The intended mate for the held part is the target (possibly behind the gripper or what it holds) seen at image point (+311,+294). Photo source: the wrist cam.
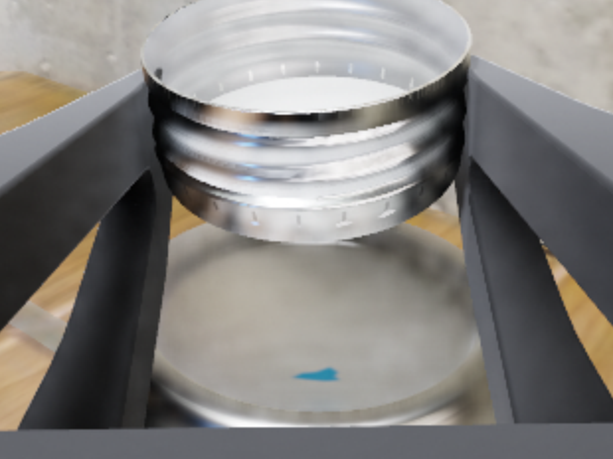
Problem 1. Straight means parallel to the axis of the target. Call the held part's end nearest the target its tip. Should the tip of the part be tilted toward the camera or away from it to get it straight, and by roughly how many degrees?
Toward the camera, 7°
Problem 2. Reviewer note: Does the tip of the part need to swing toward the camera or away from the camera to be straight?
The tip needs to swing 7° toward the camera.
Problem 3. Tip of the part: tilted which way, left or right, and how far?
3° to the right
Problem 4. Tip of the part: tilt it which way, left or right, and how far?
3° to the left
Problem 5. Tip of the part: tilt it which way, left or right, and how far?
3° to the left
